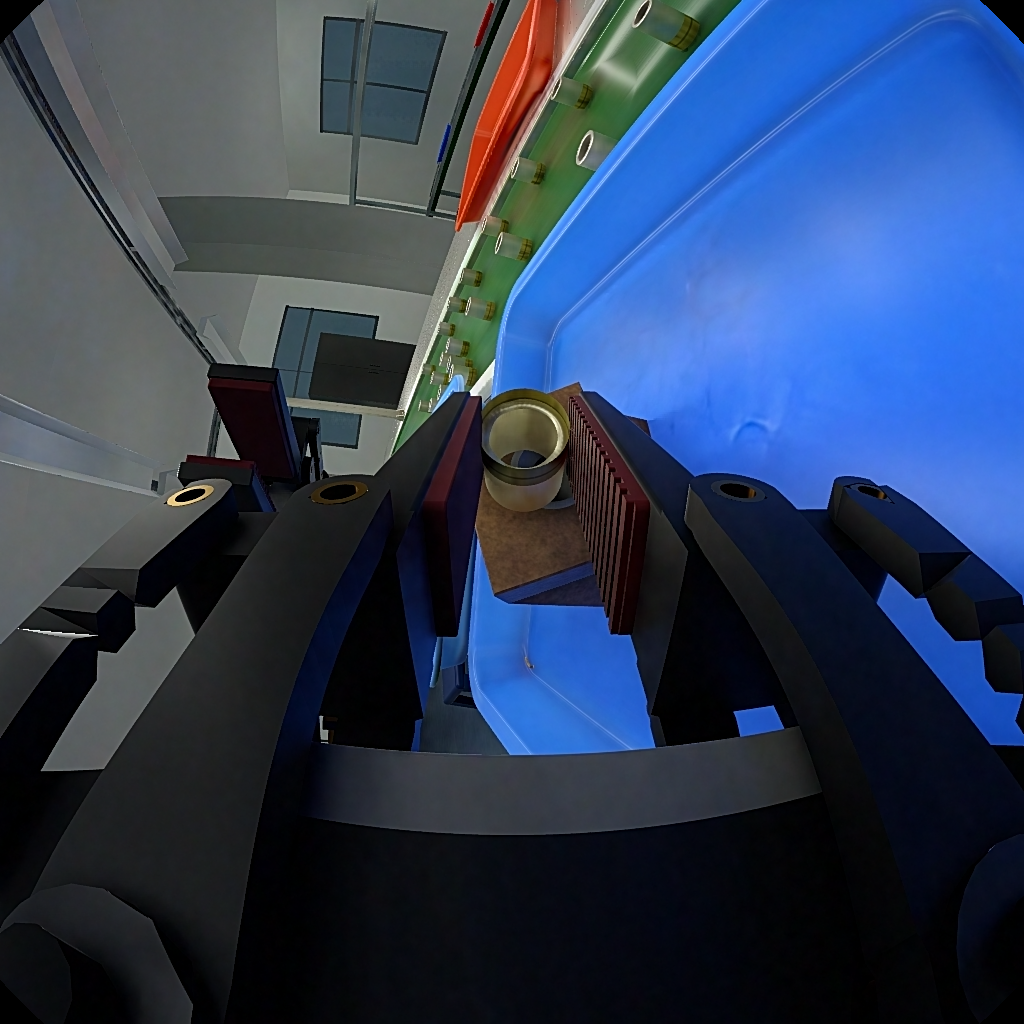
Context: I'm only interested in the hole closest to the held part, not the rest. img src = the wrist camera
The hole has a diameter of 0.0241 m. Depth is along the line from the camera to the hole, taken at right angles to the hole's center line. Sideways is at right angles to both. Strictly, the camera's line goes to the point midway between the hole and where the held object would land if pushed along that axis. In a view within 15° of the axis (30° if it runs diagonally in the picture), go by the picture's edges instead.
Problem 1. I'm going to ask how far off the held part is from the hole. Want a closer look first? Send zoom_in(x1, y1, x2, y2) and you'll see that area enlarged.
zoom_in(450, 420, 650, 620)
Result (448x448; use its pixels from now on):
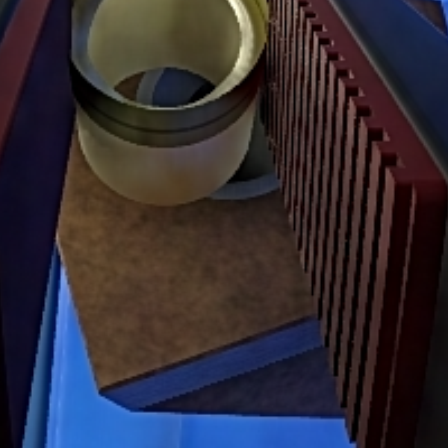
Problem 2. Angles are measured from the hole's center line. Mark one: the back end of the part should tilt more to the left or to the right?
left
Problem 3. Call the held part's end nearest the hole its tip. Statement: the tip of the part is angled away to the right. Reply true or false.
false
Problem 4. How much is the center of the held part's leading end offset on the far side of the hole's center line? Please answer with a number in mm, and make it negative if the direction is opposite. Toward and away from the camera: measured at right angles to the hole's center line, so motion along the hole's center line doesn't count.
-2
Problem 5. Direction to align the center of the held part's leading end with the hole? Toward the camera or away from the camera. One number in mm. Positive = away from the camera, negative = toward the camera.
+2
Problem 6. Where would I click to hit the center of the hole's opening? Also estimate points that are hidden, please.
(234, 102)
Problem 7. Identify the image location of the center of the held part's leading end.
(164, 125)
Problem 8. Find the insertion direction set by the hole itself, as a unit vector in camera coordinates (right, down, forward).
[0.25, 0.31, 0.92]
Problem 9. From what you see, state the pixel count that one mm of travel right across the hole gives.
7.1
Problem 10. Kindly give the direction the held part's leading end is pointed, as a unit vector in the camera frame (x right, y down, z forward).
[0.02, 0.34, 0.94]
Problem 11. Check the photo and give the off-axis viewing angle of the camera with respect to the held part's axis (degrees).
24 degrees
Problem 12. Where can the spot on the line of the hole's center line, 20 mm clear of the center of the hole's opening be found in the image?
(206, 37)
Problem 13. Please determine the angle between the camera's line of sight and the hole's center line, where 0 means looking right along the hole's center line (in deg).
26 degrees
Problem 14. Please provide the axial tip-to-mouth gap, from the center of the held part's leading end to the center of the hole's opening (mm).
7 mm
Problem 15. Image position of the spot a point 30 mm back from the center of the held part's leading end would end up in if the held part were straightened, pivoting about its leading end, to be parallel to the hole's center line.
(102, 22)
